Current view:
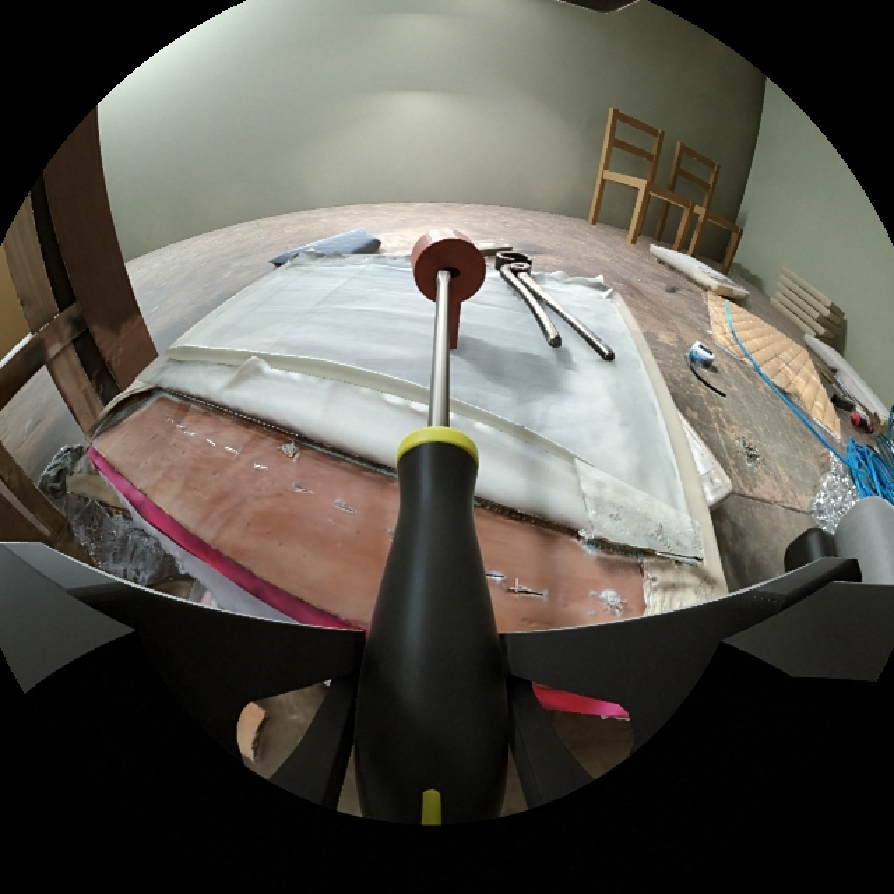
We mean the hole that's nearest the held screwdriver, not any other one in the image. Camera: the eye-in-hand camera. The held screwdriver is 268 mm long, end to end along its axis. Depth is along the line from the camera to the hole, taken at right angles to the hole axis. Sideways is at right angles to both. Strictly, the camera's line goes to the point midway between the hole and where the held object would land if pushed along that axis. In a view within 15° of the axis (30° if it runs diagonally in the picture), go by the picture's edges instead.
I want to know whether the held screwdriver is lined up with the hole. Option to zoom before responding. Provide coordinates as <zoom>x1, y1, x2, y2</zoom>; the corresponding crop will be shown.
<zoom>380, 200, 520, 340</zoom>
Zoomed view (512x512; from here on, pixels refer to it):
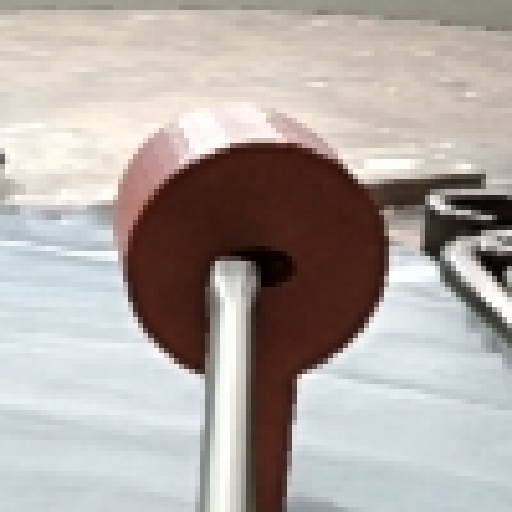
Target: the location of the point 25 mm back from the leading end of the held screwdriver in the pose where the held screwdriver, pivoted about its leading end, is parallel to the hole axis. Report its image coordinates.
[258, 310]
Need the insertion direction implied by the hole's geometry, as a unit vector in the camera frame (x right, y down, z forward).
[-0.16, -0.75, 0.65]
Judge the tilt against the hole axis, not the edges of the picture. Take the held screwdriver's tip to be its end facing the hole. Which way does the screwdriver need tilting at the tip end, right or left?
Left
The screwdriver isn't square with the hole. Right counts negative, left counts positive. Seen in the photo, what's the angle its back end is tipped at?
9°
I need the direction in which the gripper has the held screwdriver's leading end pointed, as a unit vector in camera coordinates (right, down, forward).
[0.01, -0.77, 0.64]
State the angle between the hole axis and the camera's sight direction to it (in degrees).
22
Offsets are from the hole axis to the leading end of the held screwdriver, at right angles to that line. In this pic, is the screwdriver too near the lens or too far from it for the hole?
Too near
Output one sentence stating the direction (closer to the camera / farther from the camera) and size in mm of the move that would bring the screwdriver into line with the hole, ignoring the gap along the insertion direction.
Move it 4 mm farther from the camera.
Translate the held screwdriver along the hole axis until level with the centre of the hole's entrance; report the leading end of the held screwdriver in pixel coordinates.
[233, 260]
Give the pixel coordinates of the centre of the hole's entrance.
[259, 267]
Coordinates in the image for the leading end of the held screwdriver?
[235, 263]
